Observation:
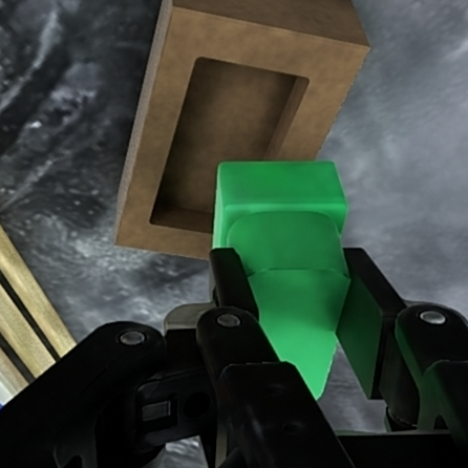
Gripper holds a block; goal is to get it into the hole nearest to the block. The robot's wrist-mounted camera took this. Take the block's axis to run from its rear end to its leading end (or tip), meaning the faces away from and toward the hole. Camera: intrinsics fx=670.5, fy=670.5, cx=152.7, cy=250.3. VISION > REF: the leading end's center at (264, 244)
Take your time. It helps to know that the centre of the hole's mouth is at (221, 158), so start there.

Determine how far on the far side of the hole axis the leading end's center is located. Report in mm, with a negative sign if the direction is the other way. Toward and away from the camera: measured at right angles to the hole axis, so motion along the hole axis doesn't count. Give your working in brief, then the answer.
Leading end at (264, 244), hole at (221, 158)
Gap along the axis ≈ 19.9 mm
Pushed straight in, it lands at (258, 200)
Its miss has a component of 46.1 px farther from the camera
Scale that way ≈ 2.42 px/mm
Offset = 46.1 / 2.42 = 19.0 mm
Answer: 19.0
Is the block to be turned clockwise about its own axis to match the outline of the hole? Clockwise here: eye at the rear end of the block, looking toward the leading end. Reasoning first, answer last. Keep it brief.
Across its leading end, its midline runs from (212, 245) to (317, 244)
Matched to the hole, that would run from (214, 236) to (314, 252)
So it's rolled about 13° counterclockwise
Answer: Yes
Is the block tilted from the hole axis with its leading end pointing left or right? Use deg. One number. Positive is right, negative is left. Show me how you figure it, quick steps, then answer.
Leading end at (264, 244)
30 mm back along its center line: (277, 322)
If it were straight, that would be at (276, 324)
The difference has a component of 1.6 px right
At about 3.75 px/mm, that's 1.6 / 3.75 = 0.4 mm
Its rear end leans asin(0.4 / 30) = 1° that way, so its leading end points left
Answer: -1
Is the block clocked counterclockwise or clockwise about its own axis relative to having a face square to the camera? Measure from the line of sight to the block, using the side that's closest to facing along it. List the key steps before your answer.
Across its leading end, its midline runs from (212, 245) to (317, 244)
Square to the camera, that would run from (213, 253) to (317, 236)
So it's rolled about 13° clockwise
Answer: Clockwise
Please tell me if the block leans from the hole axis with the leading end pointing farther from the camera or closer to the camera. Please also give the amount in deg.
Farther, 1°
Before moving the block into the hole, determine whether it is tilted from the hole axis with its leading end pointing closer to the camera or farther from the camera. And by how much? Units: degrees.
Farther, 1°
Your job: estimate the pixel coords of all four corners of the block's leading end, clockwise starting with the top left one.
(218, 161), (336, 160), (301, 311), (207, 312)
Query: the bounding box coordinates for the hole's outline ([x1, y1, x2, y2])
[148, 55, 311, 238]
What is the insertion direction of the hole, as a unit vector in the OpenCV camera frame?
[0.01, -0.73, 0.69]
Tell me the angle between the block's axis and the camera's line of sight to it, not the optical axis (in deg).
45°
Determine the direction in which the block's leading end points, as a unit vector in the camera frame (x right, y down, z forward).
[0.00, -0.71, 0.71]
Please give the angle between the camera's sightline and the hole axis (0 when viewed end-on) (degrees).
39°
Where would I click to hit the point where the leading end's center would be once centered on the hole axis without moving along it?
(225, 202)
